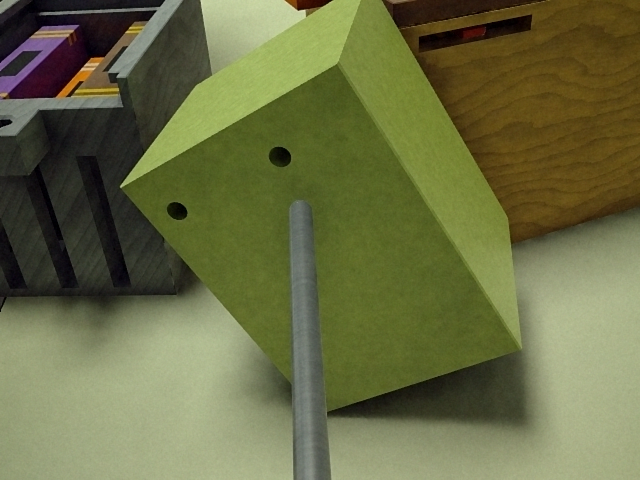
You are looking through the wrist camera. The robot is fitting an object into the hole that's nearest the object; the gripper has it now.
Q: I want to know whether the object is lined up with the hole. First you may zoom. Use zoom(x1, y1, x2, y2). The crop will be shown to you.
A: zoom(170, 60, 400, 290)
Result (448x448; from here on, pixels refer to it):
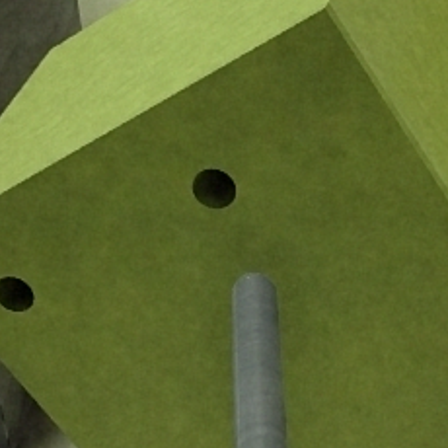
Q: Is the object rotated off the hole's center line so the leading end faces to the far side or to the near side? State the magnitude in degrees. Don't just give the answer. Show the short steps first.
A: Leading end at [253, 284]
20 mm back along its center line: [258, 397]
If it were straight, that would be at [212, 407]
The difference has a component of 22.4 px to the near side
At about 8.96 px/mm, that's 22.4 / 8.96 = 2.5 mm
Its tail end leans asin(2.5 / 20) = 7° that way, so its leading end points to the far side
So: far side, 7 deg
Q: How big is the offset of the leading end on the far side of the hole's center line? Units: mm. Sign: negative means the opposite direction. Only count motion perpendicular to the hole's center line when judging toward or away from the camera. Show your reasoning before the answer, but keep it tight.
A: Leading end at [253, 284], hole at [214, 188]
Gap along the axis ≈ 19.4 mm
Pushed straight in, it lands at [285, 189]
Its miss has a component of 25.1 px to the near side
Scale that way ≈ 7.8 px/mm
Offset = 25.1 / 7.8 = 3.2 mm
So: -3.2
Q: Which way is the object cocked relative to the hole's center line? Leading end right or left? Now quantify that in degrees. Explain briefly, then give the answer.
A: Leading end at [253, 284]
20 mm back along its center line: [258, 397]
If it were straight, that would be at [212, 407]
The difference has a component of 39.1 px right
At about 11.54 px/mm, that's 39.1 / 11.54 = 3.4 mm
Its tail end leans asin(3.4 / 20) = 10° that way, so its leading end points left
So: left, 10 deg
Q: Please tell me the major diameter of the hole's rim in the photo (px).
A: 46 px
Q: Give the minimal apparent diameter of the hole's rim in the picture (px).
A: 39 px
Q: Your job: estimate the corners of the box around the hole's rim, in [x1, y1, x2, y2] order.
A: [192, 168, 236, 208]
